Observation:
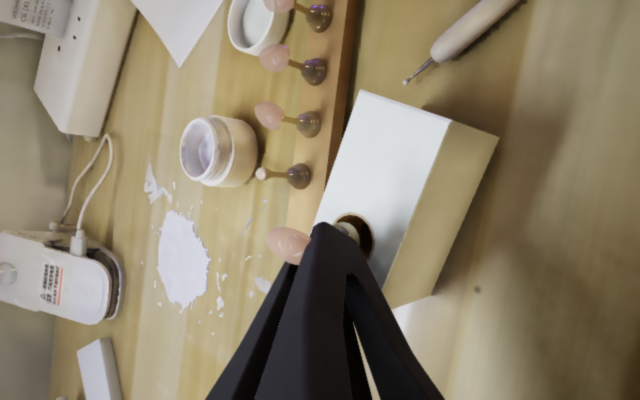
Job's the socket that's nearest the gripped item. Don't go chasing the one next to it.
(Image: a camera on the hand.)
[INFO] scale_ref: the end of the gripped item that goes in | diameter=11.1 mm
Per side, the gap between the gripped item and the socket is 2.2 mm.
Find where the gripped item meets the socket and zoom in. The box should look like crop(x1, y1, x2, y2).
crop(230, 160, 400, 330)
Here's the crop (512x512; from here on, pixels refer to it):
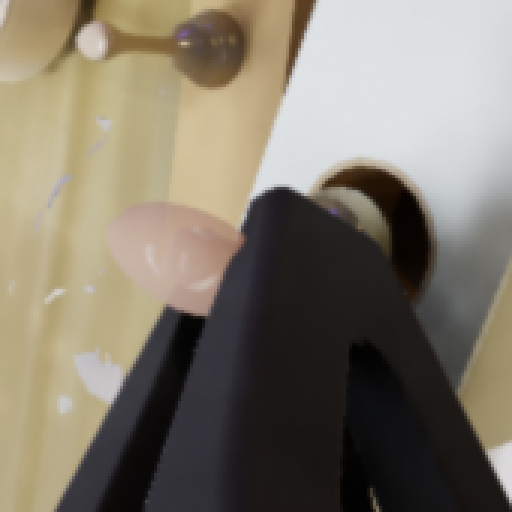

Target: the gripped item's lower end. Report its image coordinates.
[343, 244]

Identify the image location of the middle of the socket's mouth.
[364, 242]

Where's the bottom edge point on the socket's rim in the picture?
[373, 321]

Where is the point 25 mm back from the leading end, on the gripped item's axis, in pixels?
[177, 260]

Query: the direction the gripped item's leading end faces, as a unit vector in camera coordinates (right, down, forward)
[0.60, 0.02, 0.80]

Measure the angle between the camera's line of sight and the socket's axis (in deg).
36°

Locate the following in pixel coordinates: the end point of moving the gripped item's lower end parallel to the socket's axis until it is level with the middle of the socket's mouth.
[367, 242]

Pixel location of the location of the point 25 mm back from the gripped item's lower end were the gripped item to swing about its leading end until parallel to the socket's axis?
[164, 264]

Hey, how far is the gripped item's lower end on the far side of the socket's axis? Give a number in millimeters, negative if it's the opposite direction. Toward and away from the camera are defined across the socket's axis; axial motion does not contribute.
-0.4

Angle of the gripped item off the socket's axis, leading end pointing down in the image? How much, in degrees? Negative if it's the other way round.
0

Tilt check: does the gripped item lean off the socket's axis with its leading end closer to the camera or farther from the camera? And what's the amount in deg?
farther, 4°

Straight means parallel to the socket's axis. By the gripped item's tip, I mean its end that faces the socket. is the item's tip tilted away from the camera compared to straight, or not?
yes
